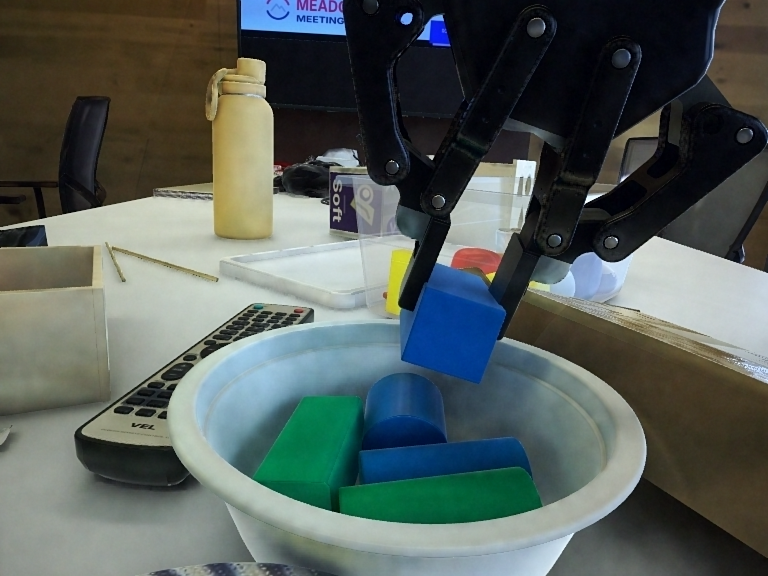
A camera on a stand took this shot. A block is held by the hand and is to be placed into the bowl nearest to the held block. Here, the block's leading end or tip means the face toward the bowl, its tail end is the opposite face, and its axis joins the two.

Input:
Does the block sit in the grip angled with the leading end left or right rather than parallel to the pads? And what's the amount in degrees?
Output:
1° right
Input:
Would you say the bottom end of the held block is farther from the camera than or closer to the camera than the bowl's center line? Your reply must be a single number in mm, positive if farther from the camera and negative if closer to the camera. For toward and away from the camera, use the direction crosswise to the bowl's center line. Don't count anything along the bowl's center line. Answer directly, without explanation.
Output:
35.7
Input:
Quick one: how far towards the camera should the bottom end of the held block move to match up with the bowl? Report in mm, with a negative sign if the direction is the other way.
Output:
35.7
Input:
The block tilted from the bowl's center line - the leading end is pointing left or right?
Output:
Left
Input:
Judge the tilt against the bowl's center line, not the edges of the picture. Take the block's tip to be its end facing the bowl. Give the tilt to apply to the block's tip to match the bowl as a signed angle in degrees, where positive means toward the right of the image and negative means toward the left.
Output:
+14°
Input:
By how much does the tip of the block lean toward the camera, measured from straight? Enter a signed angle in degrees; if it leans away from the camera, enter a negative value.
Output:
2°
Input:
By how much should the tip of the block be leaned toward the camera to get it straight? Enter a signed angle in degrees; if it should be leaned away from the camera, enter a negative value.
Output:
-2°
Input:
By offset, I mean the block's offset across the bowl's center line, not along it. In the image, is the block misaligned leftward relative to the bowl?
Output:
No
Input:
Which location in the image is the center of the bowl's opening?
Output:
(405, 388)
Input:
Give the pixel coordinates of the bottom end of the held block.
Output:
(434, 345)
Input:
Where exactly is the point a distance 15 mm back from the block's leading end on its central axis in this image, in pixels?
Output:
(445, 312)
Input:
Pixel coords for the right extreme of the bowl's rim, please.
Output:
(608, 407)
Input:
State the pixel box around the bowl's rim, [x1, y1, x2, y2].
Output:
[196, 325, 614, 522]
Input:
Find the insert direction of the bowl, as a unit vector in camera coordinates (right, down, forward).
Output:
[-0.06, 0.97, 0.25]
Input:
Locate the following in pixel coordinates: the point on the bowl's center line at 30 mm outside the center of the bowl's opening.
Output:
(411, 307)
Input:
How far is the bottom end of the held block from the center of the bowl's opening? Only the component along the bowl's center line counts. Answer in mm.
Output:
4.0 mm
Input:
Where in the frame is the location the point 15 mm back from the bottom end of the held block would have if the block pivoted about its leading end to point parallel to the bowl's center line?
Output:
(436, 310)
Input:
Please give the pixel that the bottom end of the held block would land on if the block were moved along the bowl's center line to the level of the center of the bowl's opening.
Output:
(433, 354)
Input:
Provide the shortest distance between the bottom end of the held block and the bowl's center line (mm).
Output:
36.9
